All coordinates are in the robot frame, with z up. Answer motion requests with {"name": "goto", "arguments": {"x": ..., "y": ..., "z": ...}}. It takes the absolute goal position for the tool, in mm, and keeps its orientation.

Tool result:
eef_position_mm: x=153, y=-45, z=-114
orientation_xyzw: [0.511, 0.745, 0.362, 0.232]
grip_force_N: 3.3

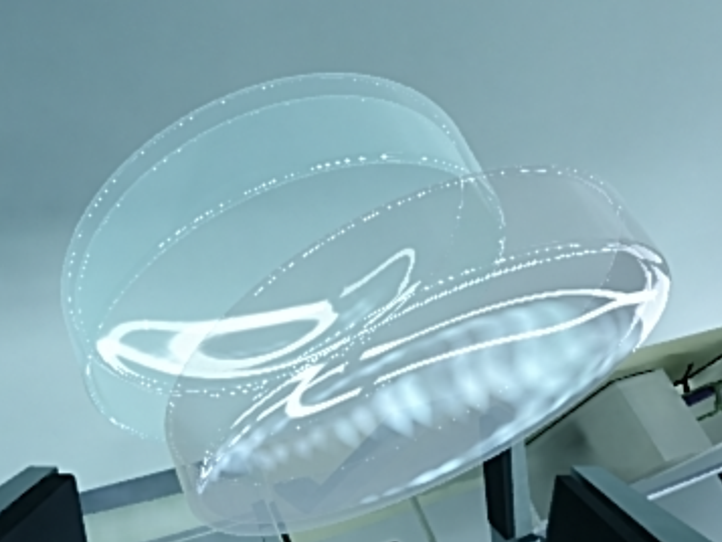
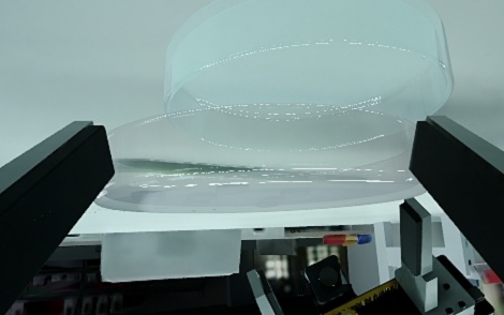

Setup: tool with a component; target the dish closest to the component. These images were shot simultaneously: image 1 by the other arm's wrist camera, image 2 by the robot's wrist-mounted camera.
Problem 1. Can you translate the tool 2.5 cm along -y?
{"name": "goto", "arguments": {"x": 153, "y": -70, "z": -114}}

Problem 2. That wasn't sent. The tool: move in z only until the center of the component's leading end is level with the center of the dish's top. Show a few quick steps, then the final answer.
Now at x=153, y=-45, z=-114
Move by x=0, y=0, z=-14
x: 153 + 0 = 153
y: -45 + 0 = -45
z: -114 - 14 = -128
Answer: {"name": "goto", "arguments": {"x": 153, "y": -45, "z": -128}}
